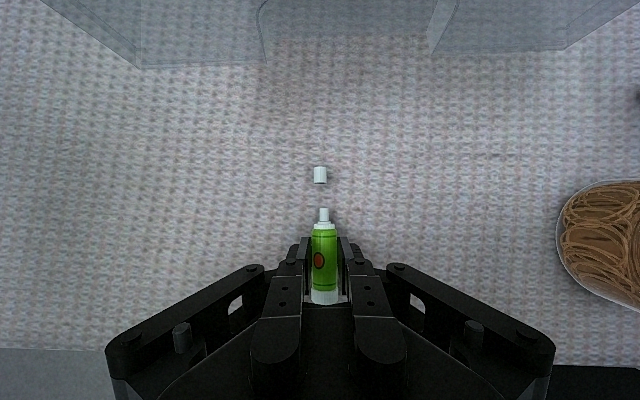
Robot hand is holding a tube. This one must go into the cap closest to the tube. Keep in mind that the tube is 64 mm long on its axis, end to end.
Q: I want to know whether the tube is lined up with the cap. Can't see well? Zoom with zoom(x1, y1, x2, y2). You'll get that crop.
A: zoom(270, 160, 370, 260)
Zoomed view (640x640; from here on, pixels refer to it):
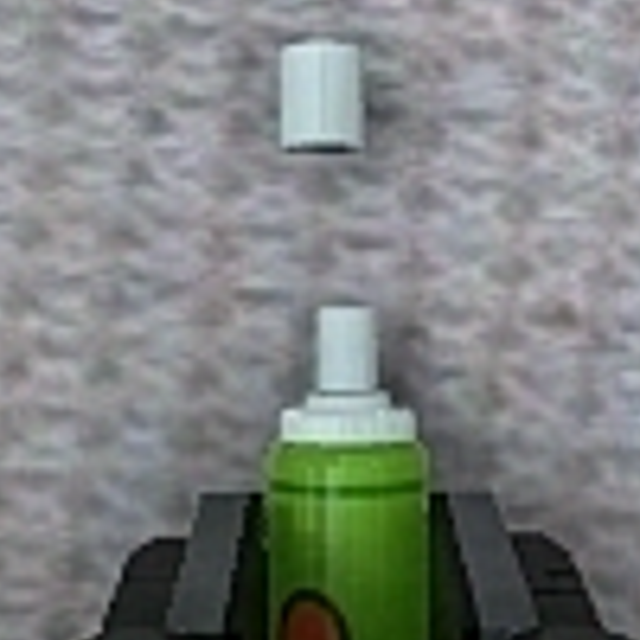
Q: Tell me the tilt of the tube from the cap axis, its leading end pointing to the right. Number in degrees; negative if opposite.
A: 0
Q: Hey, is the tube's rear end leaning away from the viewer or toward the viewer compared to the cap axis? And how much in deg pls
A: 0°
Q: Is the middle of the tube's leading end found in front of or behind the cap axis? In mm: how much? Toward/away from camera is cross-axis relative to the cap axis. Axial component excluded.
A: Unclear from this view: probably between 15.0 mm in front and 11.0 mm behind. I'd look again from closer, or from another side.
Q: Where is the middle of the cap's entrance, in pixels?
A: (321, 147)
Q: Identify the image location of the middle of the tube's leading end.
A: (346, 308)
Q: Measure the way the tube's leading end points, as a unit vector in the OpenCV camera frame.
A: [-0.01, -1.00, 0.04]
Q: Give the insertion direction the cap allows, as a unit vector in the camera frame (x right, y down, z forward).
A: [-0.01, -1.00, 0.04]
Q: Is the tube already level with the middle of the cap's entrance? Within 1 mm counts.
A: No
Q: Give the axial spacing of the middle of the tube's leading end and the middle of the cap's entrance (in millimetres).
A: 18.1 mm
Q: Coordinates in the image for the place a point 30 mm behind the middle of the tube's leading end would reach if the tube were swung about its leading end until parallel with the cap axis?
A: (348, 582)
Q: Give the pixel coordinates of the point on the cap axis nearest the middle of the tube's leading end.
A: (322, 309)
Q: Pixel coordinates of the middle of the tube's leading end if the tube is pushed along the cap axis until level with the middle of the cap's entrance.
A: (344, 145)
